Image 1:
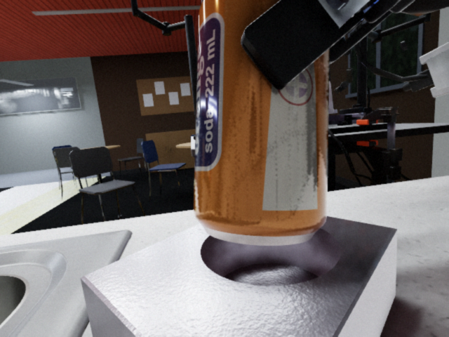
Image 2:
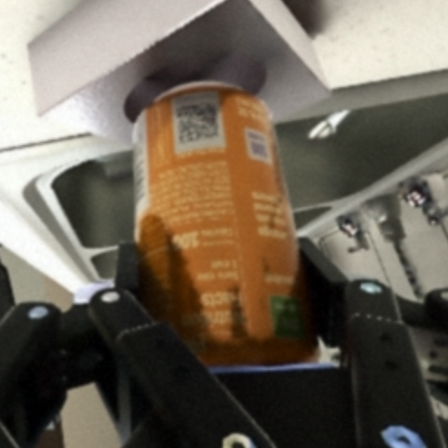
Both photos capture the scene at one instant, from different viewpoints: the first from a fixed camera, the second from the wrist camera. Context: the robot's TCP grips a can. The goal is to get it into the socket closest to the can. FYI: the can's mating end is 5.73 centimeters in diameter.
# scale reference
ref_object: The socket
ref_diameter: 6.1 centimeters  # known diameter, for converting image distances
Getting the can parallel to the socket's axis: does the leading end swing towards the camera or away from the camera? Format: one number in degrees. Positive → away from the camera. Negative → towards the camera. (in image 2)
-10
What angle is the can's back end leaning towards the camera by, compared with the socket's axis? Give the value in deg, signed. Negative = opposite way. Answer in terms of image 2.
10
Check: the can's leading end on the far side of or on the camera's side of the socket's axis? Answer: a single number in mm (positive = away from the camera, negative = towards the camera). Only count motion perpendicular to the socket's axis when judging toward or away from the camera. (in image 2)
4
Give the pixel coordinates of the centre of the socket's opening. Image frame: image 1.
[267, 243]
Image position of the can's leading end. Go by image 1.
[257, 231]
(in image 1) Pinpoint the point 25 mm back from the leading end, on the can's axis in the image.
[258, 175]
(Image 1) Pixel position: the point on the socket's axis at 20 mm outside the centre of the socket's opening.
[264, 201]
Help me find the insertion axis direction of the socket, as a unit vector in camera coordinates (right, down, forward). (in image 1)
[0.09, 0.98, 0.17]
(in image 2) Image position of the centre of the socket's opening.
[194, 96]
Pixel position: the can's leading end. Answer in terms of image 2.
[200, 115]
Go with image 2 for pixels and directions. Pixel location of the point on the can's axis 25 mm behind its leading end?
[205, 167]
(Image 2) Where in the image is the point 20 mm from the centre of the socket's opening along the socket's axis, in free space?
[207, 139]
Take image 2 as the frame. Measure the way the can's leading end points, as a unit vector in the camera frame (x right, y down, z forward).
[-0.03, -0.87, 0.48]
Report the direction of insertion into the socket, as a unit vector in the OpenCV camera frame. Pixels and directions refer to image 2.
[-0.21, -0.91, 0.35]
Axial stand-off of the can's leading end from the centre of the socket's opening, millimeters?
7 mm
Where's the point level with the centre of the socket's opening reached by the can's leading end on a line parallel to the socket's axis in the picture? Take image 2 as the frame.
[196, 101]
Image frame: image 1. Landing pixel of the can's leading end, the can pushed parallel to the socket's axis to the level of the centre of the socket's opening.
[258, 246]
